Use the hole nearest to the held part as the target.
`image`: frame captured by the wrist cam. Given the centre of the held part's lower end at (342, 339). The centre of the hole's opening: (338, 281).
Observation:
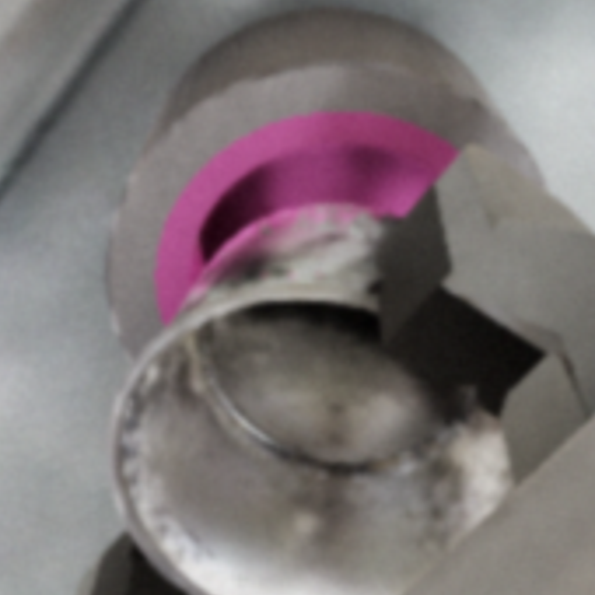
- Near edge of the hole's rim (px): (324, 143)
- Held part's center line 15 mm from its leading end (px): (326, 420)
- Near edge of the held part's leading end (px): (328, 198)
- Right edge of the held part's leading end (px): (497, 337)
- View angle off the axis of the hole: 31°
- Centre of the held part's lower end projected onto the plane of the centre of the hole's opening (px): (336, 281)
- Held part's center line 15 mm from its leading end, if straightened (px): (350, 422)
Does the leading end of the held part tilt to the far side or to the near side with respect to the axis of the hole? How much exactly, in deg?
2° to the far side
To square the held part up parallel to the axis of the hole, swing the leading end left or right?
Left
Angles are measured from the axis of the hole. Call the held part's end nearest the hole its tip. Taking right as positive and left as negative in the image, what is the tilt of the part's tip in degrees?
10°
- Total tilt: 10°
